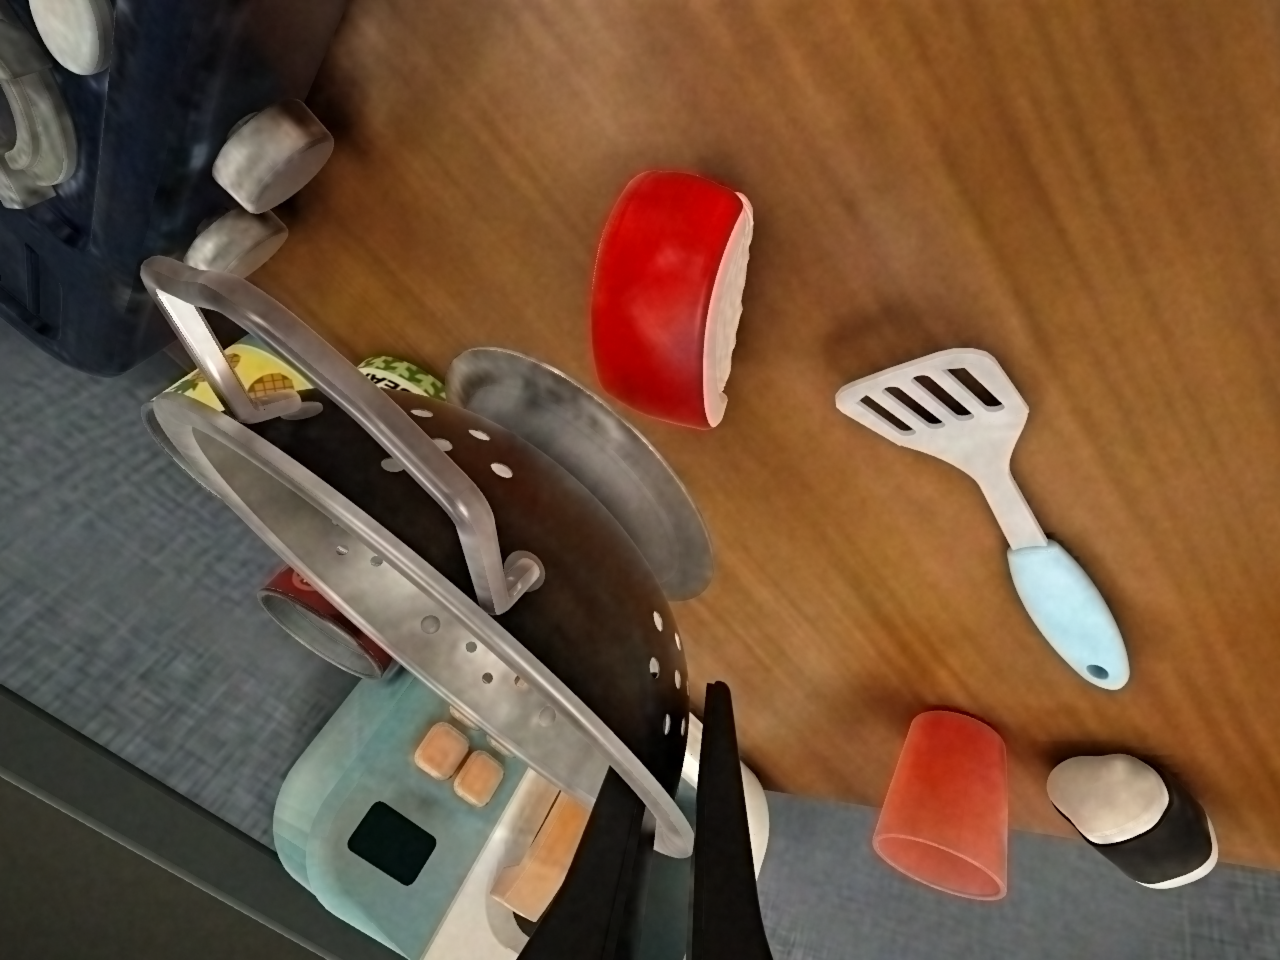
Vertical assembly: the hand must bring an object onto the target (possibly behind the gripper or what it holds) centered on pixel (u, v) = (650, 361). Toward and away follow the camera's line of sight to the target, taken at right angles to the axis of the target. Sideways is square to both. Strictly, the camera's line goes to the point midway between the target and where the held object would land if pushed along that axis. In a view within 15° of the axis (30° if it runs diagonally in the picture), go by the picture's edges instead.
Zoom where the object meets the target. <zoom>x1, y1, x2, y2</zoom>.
<zoom>350, 170, 940, 760</zoom>
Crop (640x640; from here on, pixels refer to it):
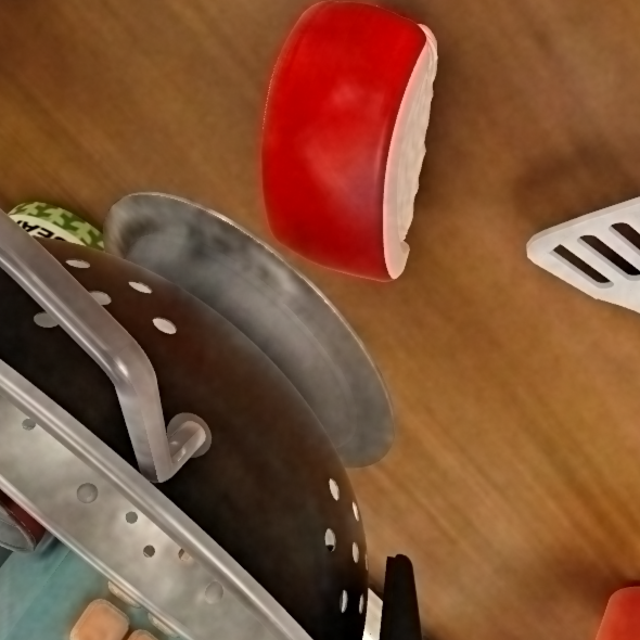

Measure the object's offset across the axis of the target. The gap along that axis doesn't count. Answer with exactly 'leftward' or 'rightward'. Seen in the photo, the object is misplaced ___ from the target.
rightward

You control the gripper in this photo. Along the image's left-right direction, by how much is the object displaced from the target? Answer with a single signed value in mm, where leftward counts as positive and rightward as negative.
-2.0 mm

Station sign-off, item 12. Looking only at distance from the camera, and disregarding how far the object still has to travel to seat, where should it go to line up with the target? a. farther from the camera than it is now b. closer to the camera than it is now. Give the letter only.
b

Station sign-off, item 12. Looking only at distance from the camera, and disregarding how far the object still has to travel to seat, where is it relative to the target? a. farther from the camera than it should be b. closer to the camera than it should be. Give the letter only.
a

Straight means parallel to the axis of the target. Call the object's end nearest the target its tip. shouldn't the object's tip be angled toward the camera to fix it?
no

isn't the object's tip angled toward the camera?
yes

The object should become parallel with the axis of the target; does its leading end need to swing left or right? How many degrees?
6° left

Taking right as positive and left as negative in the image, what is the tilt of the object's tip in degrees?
6°

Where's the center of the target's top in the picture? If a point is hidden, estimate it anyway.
(325, 207)

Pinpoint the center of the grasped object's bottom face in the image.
(242, 341)

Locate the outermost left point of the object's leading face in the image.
(106, 222)

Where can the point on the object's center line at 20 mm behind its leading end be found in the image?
(163, 429)

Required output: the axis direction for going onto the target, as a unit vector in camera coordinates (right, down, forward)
[0.42, -0.68, 0.60]

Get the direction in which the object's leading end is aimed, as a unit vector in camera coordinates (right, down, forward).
[0.57, -0.68, 0.47]

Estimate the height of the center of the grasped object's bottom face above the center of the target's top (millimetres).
34.1

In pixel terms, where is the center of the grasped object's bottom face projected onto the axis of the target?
(239, 325)

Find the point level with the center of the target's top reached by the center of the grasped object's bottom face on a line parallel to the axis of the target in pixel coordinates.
(326, 223)
